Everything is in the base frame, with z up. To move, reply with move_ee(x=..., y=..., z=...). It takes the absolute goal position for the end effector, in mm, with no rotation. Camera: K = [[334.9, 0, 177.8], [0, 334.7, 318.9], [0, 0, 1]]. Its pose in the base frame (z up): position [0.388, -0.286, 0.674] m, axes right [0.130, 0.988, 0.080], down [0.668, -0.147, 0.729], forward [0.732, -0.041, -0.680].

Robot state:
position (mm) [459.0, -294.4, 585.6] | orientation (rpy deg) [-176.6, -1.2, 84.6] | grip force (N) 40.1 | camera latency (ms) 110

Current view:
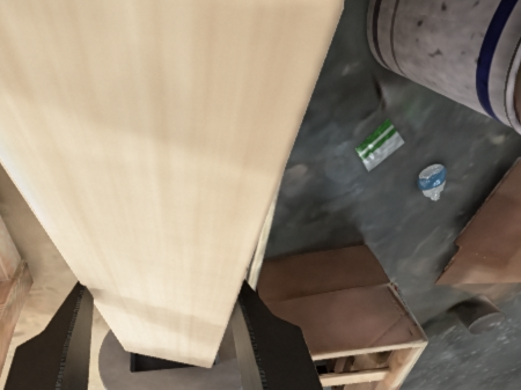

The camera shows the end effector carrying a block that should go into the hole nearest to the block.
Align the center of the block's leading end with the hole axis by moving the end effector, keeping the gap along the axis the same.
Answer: move_ee(x=459.0, y=-294.2, z=585.6)
